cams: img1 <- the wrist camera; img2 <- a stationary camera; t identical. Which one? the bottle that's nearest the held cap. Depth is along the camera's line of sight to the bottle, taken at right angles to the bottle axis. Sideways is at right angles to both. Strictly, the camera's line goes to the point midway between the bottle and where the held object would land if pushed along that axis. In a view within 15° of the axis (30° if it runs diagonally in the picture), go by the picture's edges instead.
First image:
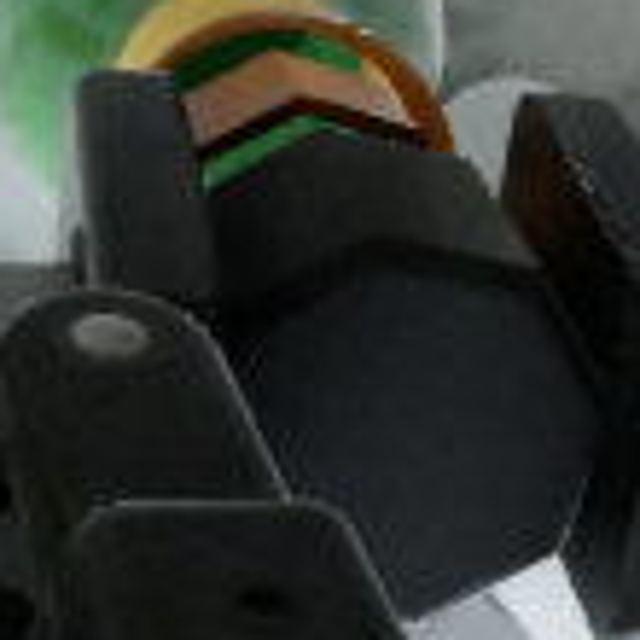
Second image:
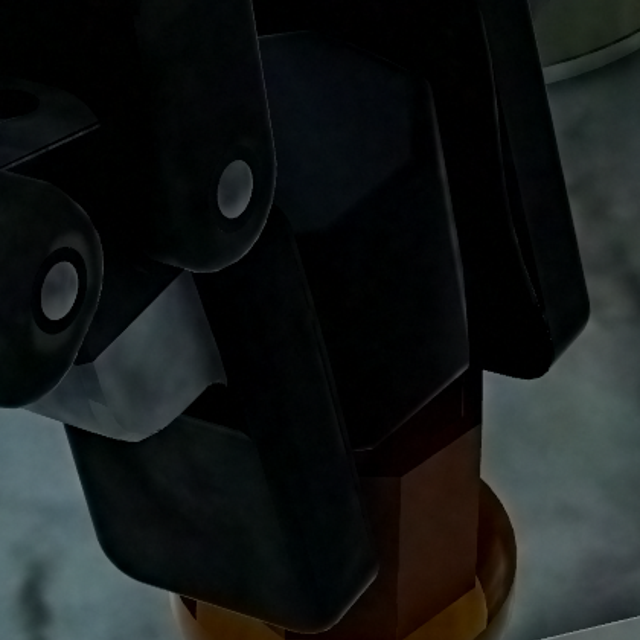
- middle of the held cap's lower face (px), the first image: (333, 301)
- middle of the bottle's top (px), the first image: (312, 250)
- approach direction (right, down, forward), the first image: [0.05, -0.23, 0.97]
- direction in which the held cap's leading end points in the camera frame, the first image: [-0.01, -0.37, 0.93]
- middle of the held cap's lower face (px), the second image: (302, 352)
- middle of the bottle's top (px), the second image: (346, 378)
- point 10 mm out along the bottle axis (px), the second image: (347, 282)
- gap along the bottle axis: 2.4 mm
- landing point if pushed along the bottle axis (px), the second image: (302, 374)
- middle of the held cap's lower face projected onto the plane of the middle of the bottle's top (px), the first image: (329, 292)

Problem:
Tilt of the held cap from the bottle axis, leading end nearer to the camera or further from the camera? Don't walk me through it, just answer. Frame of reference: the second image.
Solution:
nearer

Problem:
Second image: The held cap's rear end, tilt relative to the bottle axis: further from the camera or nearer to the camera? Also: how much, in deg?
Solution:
2° further

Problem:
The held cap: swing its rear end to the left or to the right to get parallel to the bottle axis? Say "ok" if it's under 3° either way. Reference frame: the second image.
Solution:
right

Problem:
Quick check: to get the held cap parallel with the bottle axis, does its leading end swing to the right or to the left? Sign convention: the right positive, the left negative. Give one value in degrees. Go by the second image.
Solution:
-9

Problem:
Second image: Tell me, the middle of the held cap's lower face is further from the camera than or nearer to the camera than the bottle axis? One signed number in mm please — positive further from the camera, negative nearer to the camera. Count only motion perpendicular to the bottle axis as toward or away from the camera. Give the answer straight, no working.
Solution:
0.3
